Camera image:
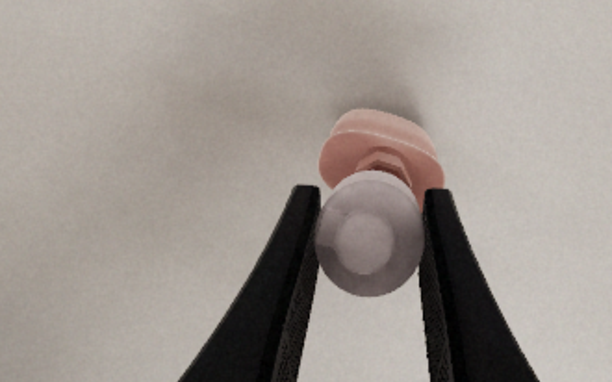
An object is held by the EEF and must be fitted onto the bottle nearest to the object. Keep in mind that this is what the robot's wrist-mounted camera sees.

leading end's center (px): (371, 219)
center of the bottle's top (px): (380, 192)
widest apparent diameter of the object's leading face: 103 px
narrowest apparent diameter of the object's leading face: 97 px
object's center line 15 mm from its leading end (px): (369, 239)
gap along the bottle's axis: 23.1 mm
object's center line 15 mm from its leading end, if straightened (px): (369, 244)
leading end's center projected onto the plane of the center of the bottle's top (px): (374, 192)
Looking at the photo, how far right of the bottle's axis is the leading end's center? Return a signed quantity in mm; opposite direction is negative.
-1.7
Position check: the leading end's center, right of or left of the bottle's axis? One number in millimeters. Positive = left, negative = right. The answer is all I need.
1.7
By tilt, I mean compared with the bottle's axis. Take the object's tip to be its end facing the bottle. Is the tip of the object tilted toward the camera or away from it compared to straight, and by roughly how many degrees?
Away from the camera, 4°
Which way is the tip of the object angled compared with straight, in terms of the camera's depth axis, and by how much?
Away from the camera, 4°
